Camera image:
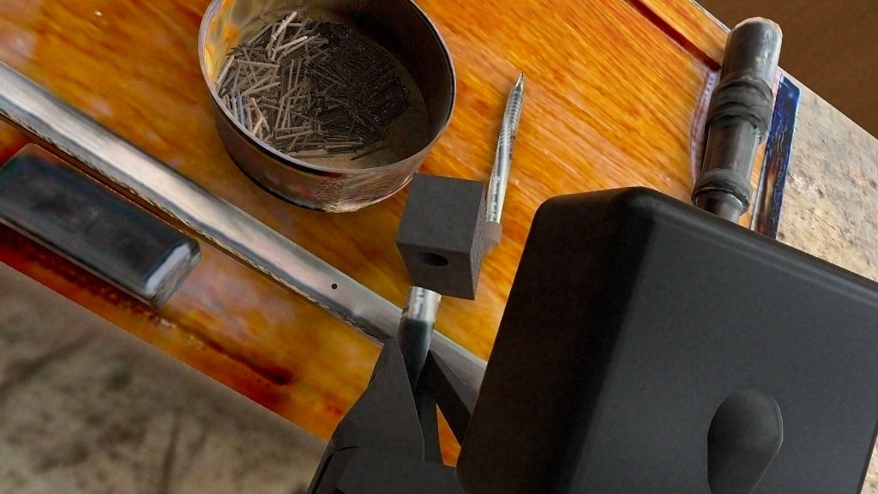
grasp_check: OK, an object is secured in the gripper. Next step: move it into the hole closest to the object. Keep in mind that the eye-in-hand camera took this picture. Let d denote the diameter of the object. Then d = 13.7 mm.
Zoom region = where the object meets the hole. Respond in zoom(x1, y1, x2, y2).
zoom(330, 230, 500, 400)
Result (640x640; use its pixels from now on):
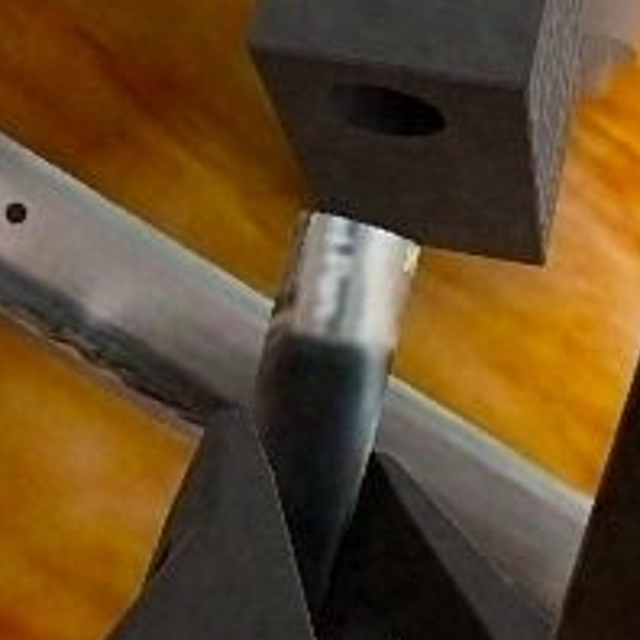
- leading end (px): (359, 228)
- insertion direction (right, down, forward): [0.21, -0.90, 0.38]
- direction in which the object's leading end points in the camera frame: [0.25, -0.95, 0.20]
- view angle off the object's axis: 84°
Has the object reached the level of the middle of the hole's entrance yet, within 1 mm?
no
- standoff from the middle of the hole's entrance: 14.3 mm
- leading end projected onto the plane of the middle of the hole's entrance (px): (388, 104)
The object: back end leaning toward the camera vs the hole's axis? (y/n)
no
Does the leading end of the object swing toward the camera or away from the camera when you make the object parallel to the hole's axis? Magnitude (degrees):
away, 10°
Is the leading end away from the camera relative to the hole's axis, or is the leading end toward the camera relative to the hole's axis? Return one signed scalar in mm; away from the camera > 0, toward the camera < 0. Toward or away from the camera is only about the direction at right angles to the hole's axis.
-2.4
